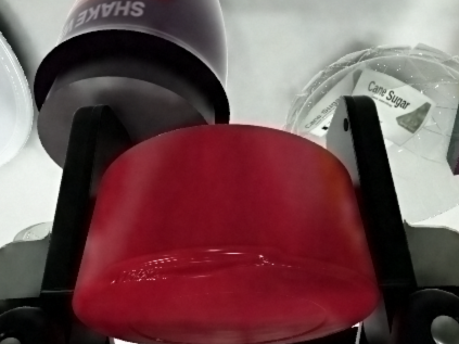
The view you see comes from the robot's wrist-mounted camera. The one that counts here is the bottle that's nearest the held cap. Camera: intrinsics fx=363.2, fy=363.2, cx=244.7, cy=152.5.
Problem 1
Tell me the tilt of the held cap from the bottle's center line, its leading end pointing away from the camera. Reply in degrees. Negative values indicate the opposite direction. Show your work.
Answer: If it were straight, the held cap would be seen about 57° from end-on
It's seen about 59° from end-on
Its tail end leans 59 - 57 = 2° further from the camera, so its leading end points nearer to the camera
=> -2
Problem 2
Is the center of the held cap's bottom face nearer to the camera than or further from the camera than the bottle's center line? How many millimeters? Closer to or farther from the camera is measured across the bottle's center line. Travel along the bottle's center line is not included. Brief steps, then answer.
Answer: Leading end at (228, 206), bottle at (129, 146)
Gap along the axis ≈ 21.8 mm
Pushed straight on, it lands at (226, 131)
Its miss has a component of 24.9 px nearer to the camera
Scale that way ≈ 2.81 px/mm
Offset = 24.9 / 2.81 = 8.9 mm
=> 8.9 mm nearer
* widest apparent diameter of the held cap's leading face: 253 px
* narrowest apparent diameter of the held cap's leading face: 134 px
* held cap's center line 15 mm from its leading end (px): (228, 280)
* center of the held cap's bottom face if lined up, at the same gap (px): (113, 222)
